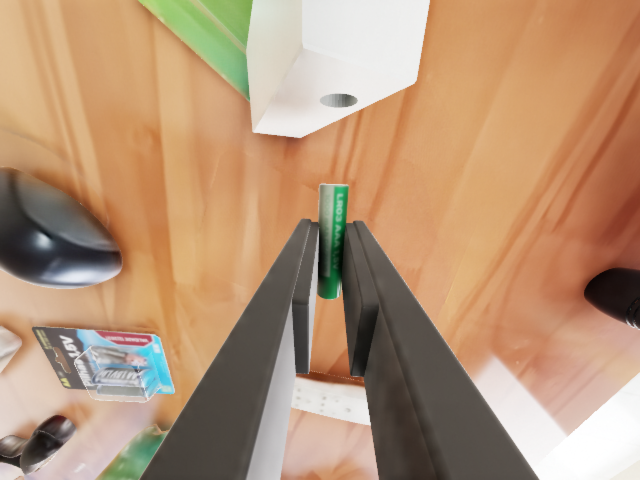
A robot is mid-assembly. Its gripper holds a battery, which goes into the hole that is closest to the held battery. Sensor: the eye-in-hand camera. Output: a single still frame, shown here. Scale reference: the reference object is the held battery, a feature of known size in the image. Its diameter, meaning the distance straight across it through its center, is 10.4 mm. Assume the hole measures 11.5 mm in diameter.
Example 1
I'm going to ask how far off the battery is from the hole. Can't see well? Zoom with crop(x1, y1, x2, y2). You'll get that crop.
crop(180, 60, 440, 320)
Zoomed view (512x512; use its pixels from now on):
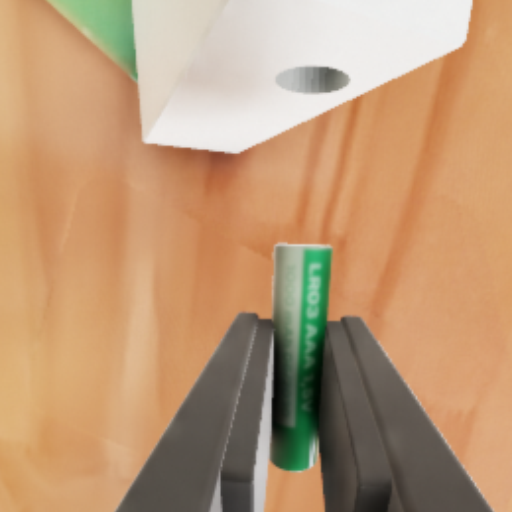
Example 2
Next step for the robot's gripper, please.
It's lined up and straight, so push it straight in.
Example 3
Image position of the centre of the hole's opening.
(312, 81)
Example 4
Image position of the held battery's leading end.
(303, 244)
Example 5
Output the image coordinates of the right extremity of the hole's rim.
(350, 81)
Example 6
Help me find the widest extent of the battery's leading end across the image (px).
60 px
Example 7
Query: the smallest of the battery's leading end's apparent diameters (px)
1 px
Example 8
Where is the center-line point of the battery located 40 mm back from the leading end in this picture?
(293, 445)
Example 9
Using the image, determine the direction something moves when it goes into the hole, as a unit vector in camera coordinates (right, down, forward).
[0.03, -0.94, -0.33]
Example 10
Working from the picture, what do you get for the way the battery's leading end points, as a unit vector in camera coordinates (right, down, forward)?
[0.03, -0.95, -0.30]
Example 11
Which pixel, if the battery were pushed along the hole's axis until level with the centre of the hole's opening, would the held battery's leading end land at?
(312, 80)
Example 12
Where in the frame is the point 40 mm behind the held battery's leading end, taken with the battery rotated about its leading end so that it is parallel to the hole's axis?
(292, 441)
